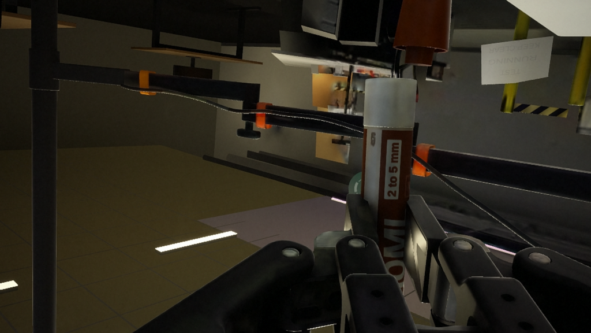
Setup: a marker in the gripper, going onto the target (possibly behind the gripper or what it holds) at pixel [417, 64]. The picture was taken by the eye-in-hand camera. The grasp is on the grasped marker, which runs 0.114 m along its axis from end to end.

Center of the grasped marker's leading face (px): (390,79)
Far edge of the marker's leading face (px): (391,81)
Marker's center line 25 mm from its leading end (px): (387,150)
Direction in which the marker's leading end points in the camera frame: [0.03, -0.99, -0.12]
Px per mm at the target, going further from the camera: 0.2
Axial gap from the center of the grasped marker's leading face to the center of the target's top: 6 mm
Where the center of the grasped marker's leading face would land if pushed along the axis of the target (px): (393,62)

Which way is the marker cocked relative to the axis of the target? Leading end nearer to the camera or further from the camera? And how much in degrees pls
2° further

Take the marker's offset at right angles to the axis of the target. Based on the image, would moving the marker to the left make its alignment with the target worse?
Yes

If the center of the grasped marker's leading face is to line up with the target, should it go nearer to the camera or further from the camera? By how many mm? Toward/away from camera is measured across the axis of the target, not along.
Unclear from this view: probably between 13 mm nearer and 6 mm further. A closer look or another angle would help.

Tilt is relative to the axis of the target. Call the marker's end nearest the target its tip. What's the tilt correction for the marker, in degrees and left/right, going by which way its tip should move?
5° right

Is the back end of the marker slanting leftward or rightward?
It slants rightward.
